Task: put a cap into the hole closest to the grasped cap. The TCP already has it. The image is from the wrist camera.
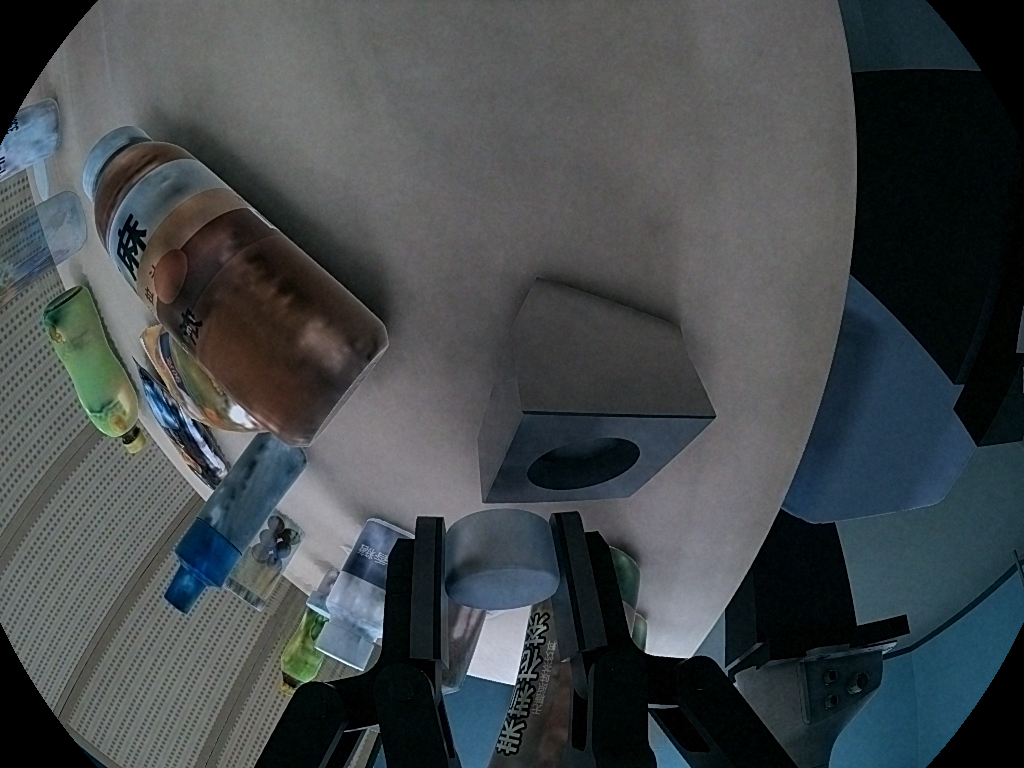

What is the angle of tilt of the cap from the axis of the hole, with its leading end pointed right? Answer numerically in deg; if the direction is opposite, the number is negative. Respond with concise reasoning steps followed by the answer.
Leading end at [498, 536]
10 mm back along its center line: [501, 568]
If it were straight, that would be at [502, 570]
The difference has a component of 0.8 px right
At about 3.75 px/mm, that's 0.8 / 3.75 = 0.2 mm
Its rear end leans asin(0.2 / 10) = 1° that way, so its leading end points left
So: -1
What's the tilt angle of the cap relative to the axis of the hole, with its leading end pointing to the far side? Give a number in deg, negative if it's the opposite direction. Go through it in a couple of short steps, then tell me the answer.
Leading end at [498, 536]
10 mm back along its center line: [501, 568]
If it were straight, that would be at [502, 570]
The difference has a component of 2.1 px to the near side
At about 0.83 px/mm, that's 2.1 / 0.83 = 2.5 mm
Its rear end leans asin(2.5 / 10) = 14° that way, so its leading end points to the far side
So: +14
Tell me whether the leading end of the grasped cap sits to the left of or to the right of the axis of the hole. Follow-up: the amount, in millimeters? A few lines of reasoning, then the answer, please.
Leading end at [498, 536], hole at [584, 467]
Gap along the axis ≈ 16.4 mm
Pushed straight in, it lands at [493, 483]
Its miss has a component of 92.5 px left
Scale that way ≈ 3.44 px/mm
Offset = 92.5 / 3.44 = 26.9 mm
So: Left, 26.9 mm
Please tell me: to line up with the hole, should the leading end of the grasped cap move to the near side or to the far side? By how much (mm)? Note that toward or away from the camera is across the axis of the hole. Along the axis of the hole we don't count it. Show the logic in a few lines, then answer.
Leading end at [498, 536], hole at [584, 467]
Gap along the axis ≈ 16.4 mm
Pushed straight in, it lands at [493, 483]
Its miss has a component of 2.2 px to the far side
Scale that way ≈ 1.37 px/mm
Offset = 2.2 / 1.37 = 1.6 mm
So: Near side, 1.6 mm
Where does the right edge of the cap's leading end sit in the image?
[551, 527]
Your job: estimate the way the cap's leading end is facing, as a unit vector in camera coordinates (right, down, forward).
[-0.09, -0.60, 0.80]
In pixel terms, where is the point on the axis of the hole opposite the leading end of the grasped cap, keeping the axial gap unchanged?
[595, 519]
